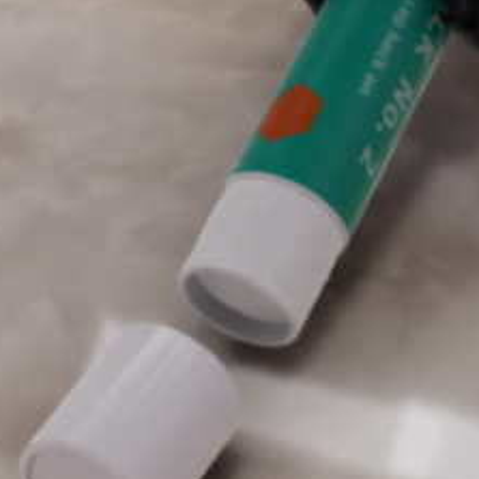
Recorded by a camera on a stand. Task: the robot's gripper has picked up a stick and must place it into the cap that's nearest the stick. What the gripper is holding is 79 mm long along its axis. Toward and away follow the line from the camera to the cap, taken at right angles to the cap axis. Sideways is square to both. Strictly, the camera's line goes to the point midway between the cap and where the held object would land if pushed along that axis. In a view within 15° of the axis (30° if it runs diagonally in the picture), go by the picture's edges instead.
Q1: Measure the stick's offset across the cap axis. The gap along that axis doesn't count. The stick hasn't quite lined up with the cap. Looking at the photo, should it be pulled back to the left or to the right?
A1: It should be pulled back to the left.

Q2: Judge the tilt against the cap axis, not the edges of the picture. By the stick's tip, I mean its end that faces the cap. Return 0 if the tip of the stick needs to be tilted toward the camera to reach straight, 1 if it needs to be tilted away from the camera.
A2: 0

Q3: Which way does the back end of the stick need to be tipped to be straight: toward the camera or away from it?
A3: The back end needs to be tipped away from the camera.

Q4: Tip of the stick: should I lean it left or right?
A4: Left.

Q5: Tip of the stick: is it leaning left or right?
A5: Right.
